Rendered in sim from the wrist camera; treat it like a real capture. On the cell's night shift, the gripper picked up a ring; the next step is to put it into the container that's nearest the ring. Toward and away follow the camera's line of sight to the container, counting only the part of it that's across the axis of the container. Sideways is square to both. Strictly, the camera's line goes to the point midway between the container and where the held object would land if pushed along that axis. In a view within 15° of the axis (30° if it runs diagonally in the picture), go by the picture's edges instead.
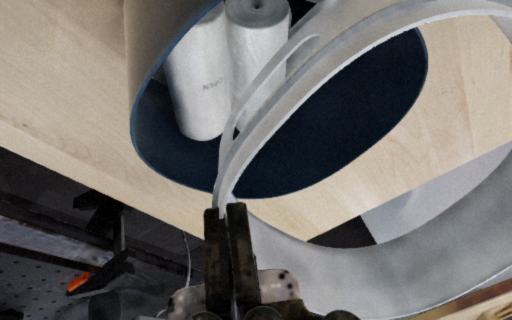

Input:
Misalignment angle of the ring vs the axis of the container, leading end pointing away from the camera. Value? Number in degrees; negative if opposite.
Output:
+17

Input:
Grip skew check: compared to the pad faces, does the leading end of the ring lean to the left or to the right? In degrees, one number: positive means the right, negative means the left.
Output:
0

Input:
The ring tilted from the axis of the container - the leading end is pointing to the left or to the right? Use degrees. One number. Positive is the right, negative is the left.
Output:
+1

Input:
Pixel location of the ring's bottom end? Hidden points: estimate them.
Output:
(375, 146)

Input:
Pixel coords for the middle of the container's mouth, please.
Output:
(284, 114)

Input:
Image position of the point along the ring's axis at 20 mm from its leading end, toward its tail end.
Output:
(392, 174)

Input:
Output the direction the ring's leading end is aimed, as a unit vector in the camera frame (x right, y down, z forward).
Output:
[-0.11, -0.60, 0.79]

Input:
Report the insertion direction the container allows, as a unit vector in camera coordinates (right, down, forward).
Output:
[-0.25, -0.76, 0.59]

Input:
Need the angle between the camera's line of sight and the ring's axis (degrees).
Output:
42°

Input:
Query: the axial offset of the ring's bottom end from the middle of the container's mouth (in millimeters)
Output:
30.6 mm

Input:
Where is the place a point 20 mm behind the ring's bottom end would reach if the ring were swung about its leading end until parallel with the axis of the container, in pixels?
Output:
(396, 182)

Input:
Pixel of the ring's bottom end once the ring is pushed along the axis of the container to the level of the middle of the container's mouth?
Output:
(347, 98)
